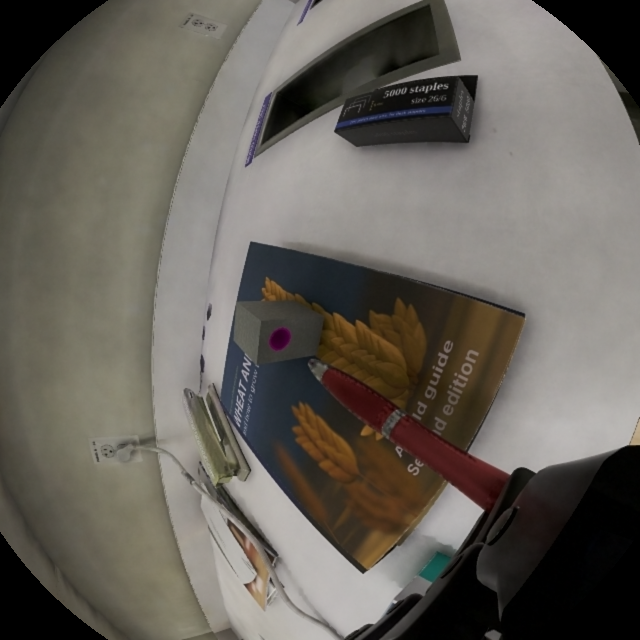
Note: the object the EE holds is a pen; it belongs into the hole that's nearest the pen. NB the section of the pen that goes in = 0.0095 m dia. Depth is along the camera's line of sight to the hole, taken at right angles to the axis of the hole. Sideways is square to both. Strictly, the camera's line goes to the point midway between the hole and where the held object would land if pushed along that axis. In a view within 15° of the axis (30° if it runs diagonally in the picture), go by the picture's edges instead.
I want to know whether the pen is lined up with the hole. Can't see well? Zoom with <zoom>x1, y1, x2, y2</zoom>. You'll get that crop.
<zoom>260, 300, 380, 420</zoom>
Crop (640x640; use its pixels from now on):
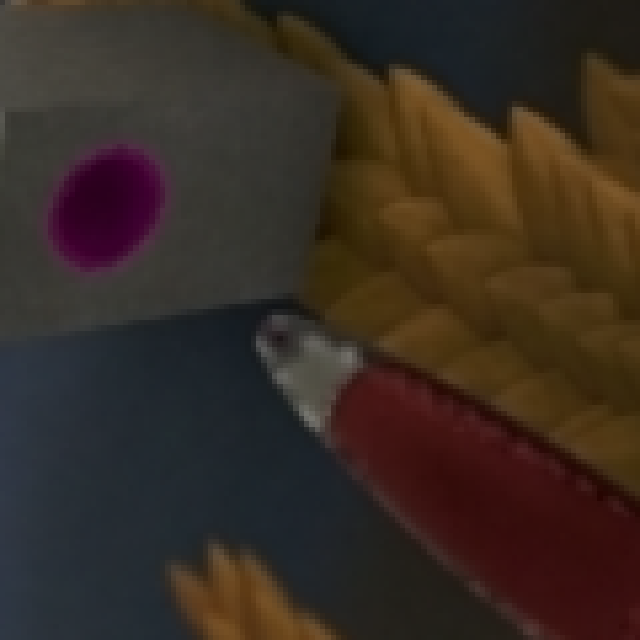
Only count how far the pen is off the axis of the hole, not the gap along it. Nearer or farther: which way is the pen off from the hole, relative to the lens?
Farther
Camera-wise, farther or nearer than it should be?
Farther
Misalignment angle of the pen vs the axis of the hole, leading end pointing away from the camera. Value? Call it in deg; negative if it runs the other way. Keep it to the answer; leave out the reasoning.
+4
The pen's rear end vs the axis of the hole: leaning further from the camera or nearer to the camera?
nearer
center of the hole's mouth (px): [107, 209]
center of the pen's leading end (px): [272, 332]
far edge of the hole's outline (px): [140, 234]
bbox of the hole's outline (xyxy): [59, 157, 154, 259]
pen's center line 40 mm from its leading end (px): [576, 560]
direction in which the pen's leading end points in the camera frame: [-0.58, -0.31, 0.75]
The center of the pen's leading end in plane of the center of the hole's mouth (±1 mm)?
no
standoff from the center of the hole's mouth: 25 mm
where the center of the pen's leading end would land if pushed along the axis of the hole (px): [130, 224]
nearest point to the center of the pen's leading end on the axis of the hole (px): [248, 318]
